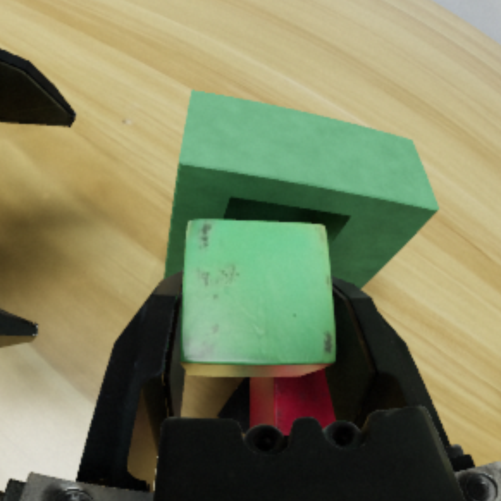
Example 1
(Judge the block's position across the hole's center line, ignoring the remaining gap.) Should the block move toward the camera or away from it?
away

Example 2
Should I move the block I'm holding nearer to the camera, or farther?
I should move it farther.

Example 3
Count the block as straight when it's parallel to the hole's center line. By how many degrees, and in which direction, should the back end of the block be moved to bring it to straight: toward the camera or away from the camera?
9°, toward the camera

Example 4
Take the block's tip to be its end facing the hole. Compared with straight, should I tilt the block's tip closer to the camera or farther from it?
Farther from the camera.

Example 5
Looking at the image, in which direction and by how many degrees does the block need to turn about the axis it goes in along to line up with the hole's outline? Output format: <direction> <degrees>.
clockwise 8

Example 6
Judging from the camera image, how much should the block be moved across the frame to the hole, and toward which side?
9 mm toward the right
